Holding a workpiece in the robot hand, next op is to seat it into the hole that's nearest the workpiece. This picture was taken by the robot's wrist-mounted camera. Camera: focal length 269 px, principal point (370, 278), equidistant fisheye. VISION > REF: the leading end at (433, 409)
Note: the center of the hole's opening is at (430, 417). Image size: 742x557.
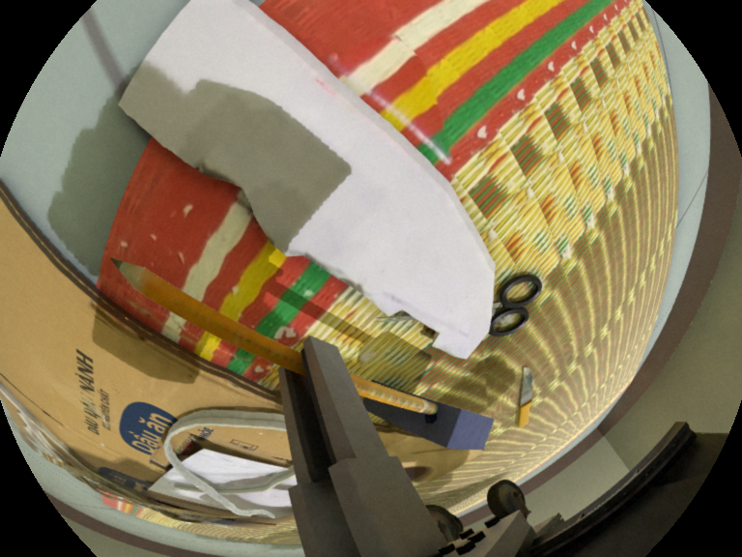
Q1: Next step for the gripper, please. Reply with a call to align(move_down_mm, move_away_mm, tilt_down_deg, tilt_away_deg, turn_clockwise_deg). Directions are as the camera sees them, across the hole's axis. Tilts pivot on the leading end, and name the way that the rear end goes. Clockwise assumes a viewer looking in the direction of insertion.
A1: align(4.8, 1.7, -1, 0, 0)
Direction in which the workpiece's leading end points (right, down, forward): [0.70, 0.49, 0.52]
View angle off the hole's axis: 34.8°
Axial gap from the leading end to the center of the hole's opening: 2.7 mm
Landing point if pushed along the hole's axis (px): (435, 409)
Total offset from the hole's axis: 5.1 mm
